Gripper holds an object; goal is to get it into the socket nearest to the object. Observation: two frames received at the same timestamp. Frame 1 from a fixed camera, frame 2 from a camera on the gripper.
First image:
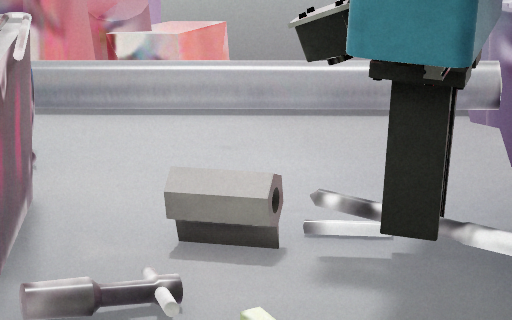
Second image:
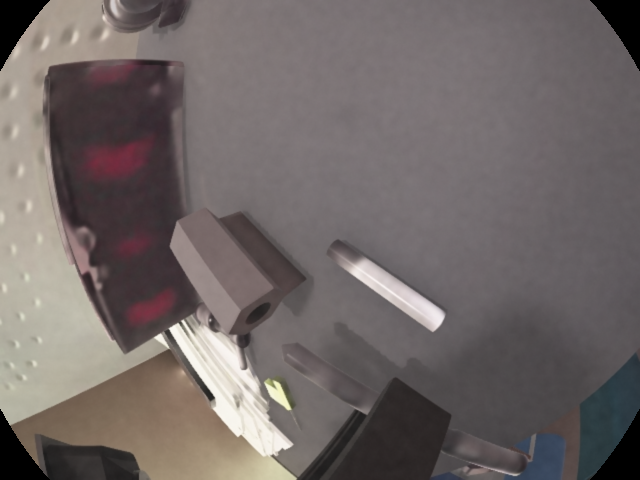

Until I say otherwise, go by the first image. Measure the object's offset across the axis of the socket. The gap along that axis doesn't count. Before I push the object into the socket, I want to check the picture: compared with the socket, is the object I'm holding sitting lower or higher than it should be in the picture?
higher
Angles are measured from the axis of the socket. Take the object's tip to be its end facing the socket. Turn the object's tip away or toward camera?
away
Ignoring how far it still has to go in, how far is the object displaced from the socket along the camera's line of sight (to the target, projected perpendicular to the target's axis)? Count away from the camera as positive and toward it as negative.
+2 mm
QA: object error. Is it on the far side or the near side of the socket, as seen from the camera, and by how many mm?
Far side, 2 mm
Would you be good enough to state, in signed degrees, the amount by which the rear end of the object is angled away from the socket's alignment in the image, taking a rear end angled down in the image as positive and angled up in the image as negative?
+10°
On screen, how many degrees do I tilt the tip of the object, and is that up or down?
10°, down
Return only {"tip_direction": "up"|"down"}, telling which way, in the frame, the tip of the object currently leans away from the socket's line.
{"tip_direction": "up"}
